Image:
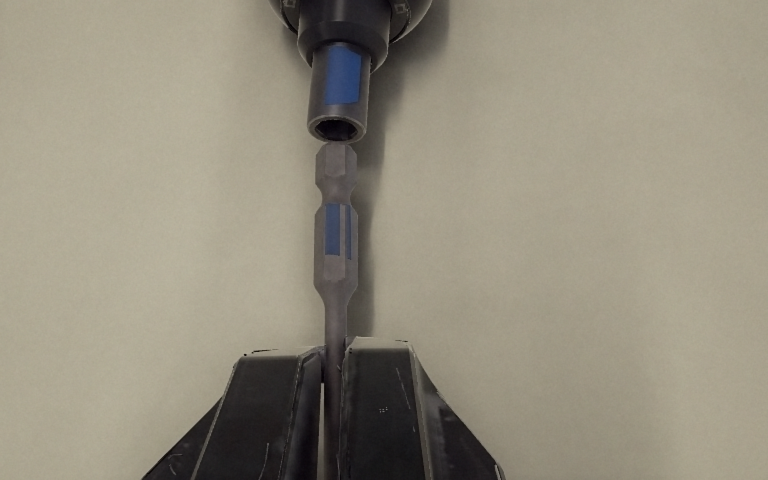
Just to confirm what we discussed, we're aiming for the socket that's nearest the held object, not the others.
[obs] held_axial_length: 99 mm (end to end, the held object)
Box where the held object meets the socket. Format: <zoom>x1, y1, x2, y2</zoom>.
<zoom>190, 120, 430, 360</zoom>
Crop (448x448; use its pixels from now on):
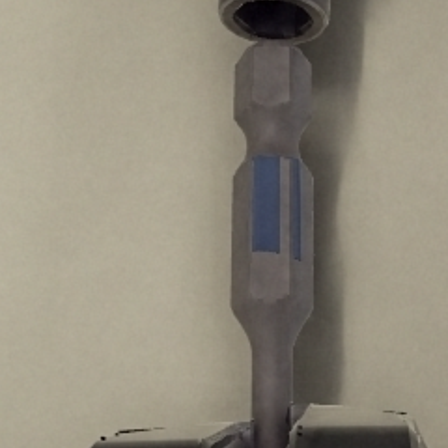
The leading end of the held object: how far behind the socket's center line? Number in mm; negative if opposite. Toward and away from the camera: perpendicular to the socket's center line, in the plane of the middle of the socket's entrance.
1.8
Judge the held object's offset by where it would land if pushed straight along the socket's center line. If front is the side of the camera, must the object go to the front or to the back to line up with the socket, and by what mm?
To the front, 1.8 mm.
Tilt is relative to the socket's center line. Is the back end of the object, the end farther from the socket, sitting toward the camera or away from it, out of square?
Toward the camera
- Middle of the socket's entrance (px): [273, 19]
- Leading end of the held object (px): [272, 55]
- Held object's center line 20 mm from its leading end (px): [272, 251]
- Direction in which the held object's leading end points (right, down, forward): [-0.03, -0.91, 0.42]
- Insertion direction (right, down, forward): [0.05, -0.94, 0.35]
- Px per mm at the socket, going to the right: 10.8
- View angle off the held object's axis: 58°
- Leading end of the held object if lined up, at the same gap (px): [271, 46]
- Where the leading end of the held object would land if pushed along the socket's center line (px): [274, 29]
